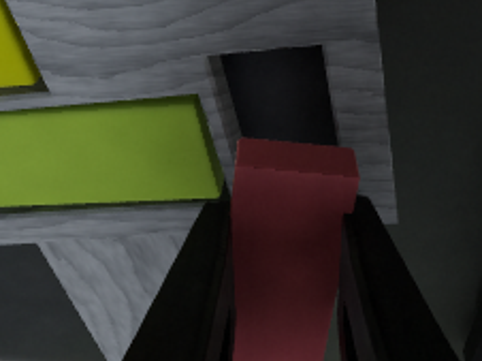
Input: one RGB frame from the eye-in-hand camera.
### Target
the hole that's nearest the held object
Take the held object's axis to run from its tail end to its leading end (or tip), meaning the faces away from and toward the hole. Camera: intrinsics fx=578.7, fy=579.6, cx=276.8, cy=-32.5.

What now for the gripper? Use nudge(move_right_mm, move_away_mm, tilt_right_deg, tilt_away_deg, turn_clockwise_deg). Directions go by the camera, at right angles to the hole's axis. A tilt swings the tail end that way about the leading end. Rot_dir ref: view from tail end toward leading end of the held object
nudge(-0.8, -3.7, -3, 11, -16)

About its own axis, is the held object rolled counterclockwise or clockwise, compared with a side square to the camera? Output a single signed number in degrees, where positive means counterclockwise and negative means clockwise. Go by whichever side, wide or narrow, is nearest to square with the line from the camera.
-7

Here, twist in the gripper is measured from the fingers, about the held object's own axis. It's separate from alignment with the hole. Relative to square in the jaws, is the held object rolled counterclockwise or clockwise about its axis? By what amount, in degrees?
clockwise, 7°

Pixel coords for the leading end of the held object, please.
[281, 243]

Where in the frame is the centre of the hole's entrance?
[283, 141]

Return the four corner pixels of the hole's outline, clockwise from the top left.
[203, 56], [323, 45], [350, 212], [251, 217]

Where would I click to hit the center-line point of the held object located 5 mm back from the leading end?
[281, 267]

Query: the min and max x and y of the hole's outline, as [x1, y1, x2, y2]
[203, 45, 350, 217]

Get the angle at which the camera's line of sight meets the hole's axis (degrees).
47°

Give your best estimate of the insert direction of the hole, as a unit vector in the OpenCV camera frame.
[0.06, -0.51, 0.86]

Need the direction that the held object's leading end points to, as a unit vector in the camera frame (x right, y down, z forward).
[0.00, -0.34, 0.94]

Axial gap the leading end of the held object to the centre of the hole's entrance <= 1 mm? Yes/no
no

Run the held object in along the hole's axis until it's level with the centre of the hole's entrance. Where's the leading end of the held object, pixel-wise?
[286, 154]

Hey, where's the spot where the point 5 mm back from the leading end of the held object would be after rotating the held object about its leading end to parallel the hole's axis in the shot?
[279, 270]
